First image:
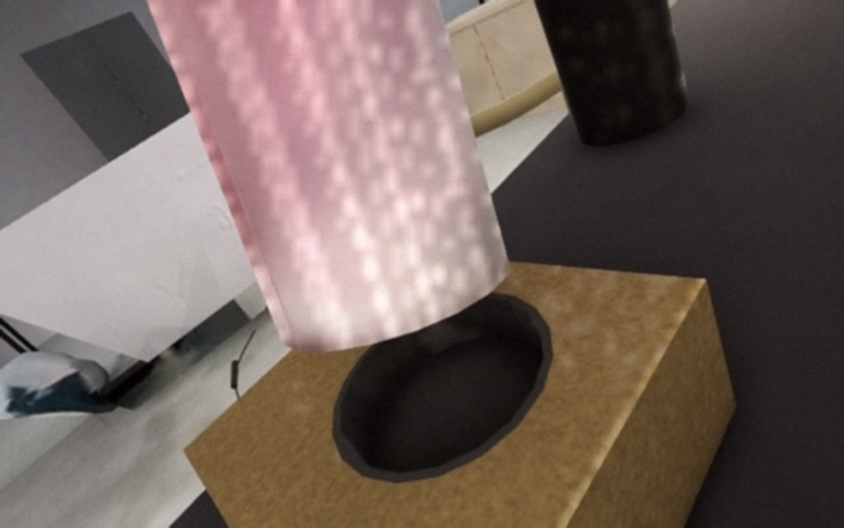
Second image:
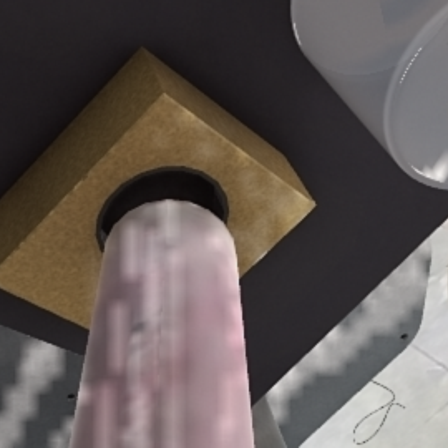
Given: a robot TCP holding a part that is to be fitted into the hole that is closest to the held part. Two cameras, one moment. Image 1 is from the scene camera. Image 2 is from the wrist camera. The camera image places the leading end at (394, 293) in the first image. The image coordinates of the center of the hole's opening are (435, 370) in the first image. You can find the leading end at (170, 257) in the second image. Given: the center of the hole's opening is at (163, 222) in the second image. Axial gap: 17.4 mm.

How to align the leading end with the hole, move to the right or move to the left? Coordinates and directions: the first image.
left

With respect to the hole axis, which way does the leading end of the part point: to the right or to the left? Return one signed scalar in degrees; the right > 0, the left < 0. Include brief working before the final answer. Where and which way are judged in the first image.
Leading end at (394, 293)
30 mm back along its center line: (337, 122)
If it were straight, that would be at (298, 139)
The difference has a component of 45.0 px to the right
At about 6.51 px/mm, that's 45.0 / 6.51 = 6.9 mm
Its tail end leans asin(6.9 / 30) = 13° that way, so its leading end points to the left
Final answer: -13

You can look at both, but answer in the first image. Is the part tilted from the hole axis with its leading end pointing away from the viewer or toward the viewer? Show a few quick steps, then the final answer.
If it were straight, the part would be seen about 63° from end-on
It's seen about 74° from end-on
Its tail end leans 74 - 63 = 11° away from the viewer, so its leading end points toward the viewer
Final answer: toward

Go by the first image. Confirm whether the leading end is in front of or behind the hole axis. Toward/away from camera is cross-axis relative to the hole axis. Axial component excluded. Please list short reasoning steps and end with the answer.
The first image: leading end at (394, 293), hole at (435, 370)
The second image: leading end at (170, 257), hole at (163, 222)
Let g be the gap along the axis, d the offset away from the first image's camera, and s the offset to the right in the first image
s ≈ 1.1 mm
In the first image it looks 14.9 mm out along the axis: 0.79 g + 0.61 d = 14.9
In the second image it looks -1.9 mm across the axis (right is positive): -0.99 d - 0.1 s = -1.9
Solving: g = 17.5 mm, d = 1.8 mm
Final answer: behind
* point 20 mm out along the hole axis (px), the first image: (384, 289)
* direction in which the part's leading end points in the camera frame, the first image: [0.29, 0.93, 0.23]
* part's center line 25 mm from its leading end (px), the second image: (168, 307)
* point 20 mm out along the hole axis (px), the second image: (178, 263)
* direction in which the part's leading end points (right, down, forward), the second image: [-0.02, -0.40, 0.92]
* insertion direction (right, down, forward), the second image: [-0.28, -0.52, 0.81]
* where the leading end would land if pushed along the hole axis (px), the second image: (157, 222)
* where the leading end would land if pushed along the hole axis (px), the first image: (437, 362)
